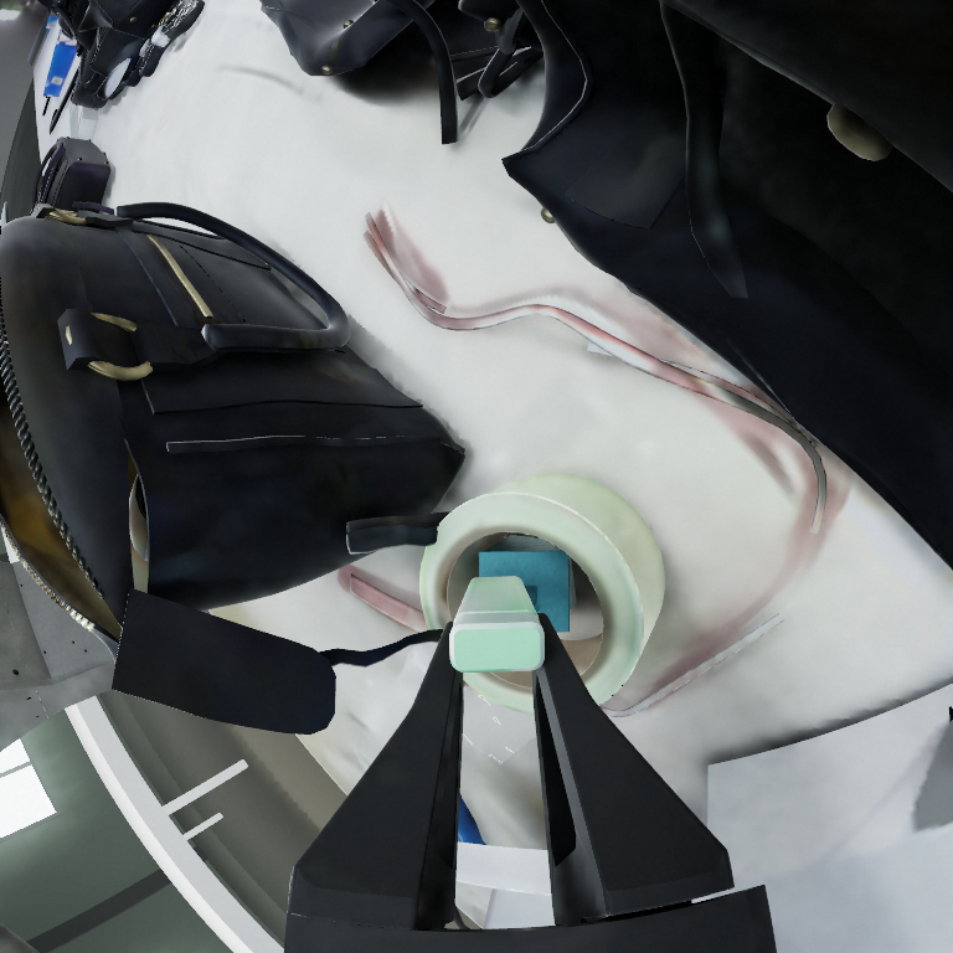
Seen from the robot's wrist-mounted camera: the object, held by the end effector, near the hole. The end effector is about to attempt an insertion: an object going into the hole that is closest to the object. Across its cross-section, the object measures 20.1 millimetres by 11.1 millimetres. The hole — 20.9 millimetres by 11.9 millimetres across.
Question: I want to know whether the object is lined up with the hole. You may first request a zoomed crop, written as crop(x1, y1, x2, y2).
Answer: crop(420, 510, 600, 690)
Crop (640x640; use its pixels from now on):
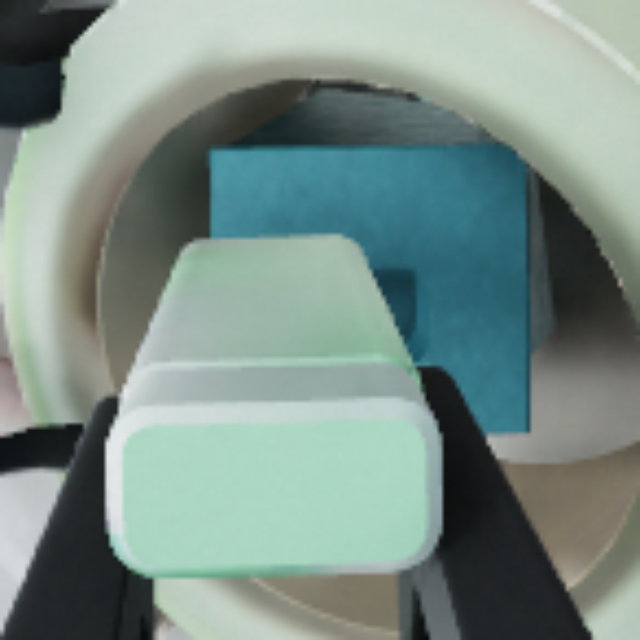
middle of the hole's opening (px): (342, 318)
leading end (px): (271, 287)
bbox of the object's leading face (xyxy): [177, 234, 364, 339]
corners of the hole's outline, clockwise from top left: (255, 270), (429, 267), (430, 366), (255, 369)
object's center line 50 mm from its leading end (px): (272, 375)
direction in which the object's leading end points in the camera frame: [0.04, 0.09, 0.99]
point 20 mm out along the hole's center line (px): (348, 335)
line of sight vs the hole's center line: 6°

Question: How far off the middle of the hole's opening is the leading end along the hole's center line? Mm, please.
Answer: Hard to tell when looking along the axis: probably 4 to 26 mm. A look from the side would help.
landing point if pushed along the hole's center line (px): (272, 274)

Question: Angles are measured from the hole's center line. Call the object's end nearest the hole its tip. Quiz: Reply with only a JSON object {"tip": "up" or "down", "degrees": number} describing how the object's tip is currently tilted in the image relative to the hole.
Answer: {"tip": "up", "degrees": 4}

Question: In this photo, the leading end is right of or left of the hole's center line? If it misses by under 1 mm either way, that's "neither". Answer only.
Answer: left

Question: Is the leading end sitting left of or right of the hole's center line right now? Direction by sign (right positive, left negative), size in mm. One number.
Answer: -8

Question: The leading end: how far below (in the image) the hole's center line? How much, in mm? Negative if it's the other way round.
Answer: -5

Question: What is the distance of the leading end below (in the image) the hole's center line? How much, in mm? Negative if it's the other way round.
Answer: -5
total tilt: 4°
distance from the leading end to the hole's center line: 10 mm
